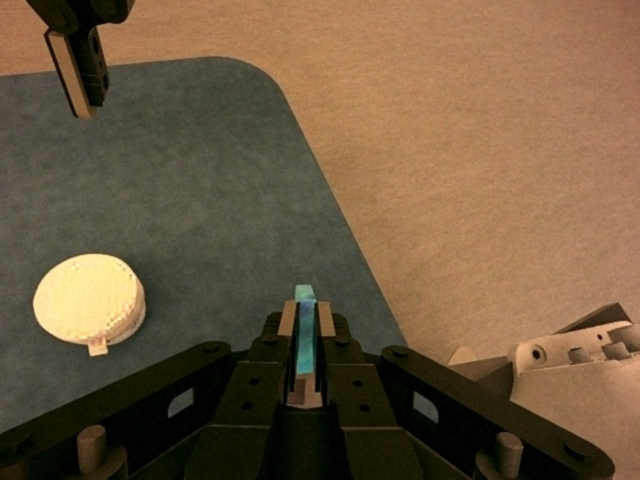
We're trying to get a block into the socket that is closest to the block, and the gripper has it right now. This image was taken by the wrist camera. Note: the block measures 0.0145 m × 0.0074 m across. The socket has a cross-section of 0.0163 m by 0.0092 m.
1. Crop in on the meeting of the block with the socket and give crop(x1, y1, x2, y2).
crop(220, 270, 390, 440)
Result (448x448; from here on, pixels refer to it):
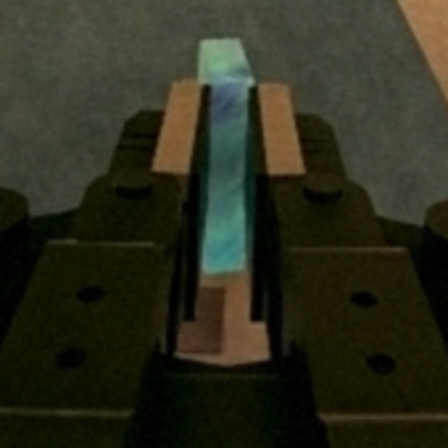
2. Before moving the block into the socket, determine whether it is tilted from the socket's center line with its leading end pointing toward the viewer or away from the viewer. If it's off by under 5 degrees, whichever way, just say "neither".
neither
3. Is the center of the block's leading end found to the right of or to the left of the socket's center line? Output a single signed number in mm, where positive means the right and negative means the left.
2
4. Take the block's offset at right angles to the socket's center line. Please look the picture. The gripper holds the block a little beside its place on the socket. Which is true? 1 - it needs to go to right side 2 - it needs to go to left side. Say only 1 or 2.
2
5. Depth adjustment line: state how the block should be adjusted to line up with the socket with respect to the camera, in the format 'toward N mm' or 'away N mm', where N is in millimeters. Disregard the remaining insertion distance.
toward 5 mm
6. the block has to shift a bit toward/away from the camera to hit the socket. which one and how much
toward, 5 mm
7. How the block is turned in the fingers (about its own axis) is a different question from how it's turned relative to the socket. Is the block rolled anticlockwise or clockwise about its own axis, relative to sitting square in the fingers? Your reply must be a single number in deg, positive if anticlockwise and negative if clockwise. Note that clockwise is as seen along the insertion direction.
11
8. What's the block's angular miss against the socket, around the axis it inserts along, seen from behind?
10 degrees counterclockwise
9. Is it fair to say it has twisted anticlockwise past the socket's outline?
Yes
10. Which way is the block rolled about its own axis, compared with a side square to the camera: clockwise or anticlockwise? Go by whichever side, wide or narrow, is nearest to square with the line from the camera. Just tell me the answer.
anticlockwise
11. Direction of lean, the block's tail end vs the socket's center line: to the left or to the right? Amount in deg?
1 degree left
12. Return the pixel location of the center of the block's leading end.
x=217, y=245
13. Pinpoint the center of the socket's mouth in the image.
x=202, y=318
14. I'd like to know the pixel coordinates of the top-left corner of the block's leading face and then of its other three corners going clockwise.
x=193, y=221, x=229, y=217, x=243, y=270, x=204, y=275
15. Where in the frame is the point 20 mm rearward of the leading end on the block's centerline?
x=221, y=161
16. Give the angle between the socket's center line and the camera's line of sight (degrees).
43
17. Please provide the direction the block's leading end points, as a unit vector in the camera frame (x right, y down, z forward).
[-0.05, 0.92, 0.39]
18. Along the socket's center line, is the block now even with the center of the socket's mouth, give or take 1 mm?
no
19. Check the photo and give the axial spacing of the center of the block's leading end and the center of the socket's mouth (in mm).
14
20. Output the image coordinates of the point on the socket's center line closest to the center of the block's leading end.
x=206, y=263
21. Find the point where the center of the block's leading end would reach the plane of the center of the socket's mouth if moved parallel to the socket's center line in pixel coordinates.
x=213, y=299
